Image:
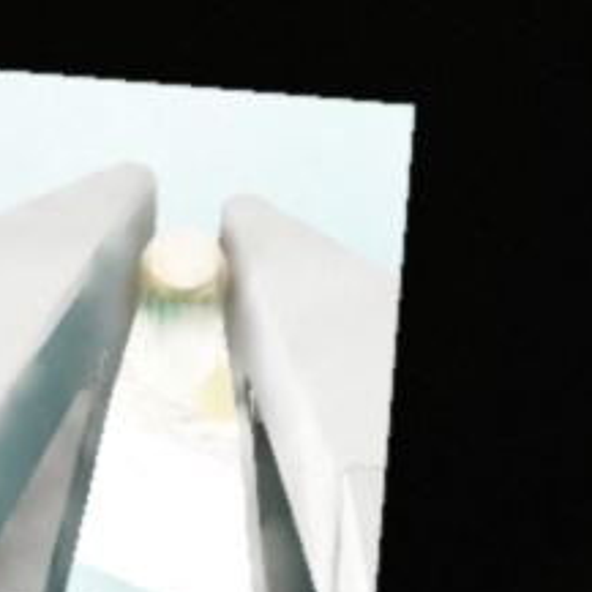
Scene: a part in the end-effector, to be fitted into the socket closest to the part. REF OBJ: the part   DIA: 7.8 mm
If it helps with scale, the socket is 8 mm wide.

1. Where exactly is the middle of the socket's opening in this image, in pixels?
[227, 384]

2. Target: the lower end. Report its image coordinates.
[173, 366]

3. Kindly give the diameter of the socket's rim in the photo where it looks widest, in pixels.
82

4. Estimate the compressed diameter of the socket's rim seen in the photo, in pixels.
74

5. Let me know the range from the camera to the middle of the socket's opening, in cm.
21.6 cm

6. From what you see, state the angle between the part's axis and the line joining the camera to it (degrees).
23

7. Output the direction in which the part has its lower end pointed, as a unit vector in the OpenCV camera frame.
[-0.03, 0.52, 0.86]

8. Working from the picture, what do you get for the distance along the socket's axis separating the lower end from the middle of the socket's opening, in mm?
3.6

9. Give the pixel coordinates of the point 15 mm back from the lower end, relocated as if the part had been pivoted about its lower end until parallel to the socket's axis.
[147, 292]

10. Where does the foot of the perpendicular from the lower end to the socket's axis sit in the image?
[222, 368]

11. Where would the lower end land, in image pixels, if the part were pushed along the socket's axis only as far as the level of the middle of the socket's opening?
[179, 382]

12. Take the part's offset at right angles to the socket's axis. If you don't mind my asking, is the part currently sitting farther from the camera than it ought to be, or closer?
farther

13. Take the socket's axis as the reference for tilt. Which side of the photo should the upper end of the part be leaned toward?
The left.

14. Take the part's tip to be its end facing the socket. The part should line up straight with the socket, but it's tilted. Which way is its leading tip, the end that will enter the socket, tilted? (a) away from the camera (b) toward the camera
a

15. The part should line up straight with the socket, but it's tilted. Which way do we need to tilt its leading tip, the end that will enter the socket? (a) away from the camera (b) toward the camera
b
